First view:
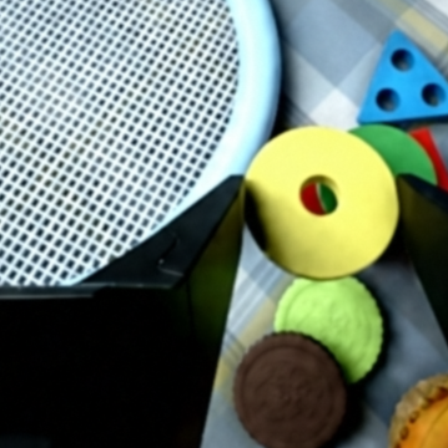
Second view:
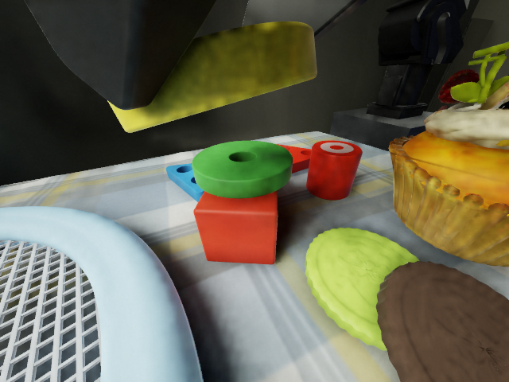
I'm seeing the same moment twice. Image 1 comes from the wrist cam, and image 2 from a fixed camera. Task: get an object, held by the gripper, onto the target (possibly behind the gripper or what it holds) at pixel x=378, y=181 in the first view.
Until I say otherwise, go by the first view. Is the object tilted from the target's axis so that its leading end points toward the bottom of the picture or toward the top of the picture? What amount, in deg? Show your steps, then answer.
Leading end at (318, 202)
10 mm back along its center line: (321, 192)
If it were straight, that would be at (322, 201)
The difference has a component of 9.0 px toward the top of the picture
At about 3.69 px/mm, that's 9.0 / 3.69 = 2.4 mm
Its tail end leans asin(2.4 / 10) = 14° that way, so its leading end points toward the bottom of the picture
Final answer: 14° down
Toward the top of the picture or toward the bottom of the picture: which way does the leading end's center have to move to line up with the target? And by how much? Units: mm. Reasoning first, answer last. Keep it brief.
Leading end at (318, 202), target at (378, 181)
Gap along the axis ≈ 24.3 mm
Pushed straight on, it lands at (310, 205)
Its miss has a component of 24.4 px toward the bottom of the picture
Scale that way ≈ 2.78 px/mm
Offset = 24.4 / 2.78 = 8.8 mm
Final answer: 8.8 mm up
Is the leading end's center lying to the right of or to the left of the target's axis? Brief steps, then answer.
Leading end at (318, 202), target at (378, 181)
Gap along the axis ≈ 24.3 mm
Pushed straight on, it lands at (310, 205)
Its miss has a component of 69.0 px to the left
Scale that way ≈ 2.73 px/mm
Offset = 69.0 / 2.73 = 25.3 mm
Final answer: left
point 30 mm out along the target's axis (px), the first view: (405, 171)
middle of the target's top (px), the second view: (242, 155)
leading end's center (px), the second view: (223, 105)
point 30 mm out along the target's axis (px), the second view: (237, 75)
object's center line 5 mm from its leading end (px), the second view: (216, 82)
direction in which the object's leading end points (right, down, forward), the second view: [0.25, 0.85, 0.45]
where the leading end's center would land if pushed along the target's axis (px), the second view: (232, 188)
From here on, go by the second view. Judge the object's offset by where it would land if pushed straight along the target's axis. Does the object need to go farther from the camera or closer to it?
Farther from the camera, by 26.4 mm.
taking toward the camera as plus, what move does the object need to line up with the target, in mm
-26.4 mm
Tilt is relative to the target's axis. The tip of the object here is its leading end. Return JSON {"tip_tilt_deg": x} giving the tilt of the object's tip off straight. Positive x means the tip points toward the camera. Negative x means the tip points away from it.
{"tip_tilt_deg": 7}
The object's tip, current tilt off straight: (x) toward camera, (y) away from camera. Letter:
x
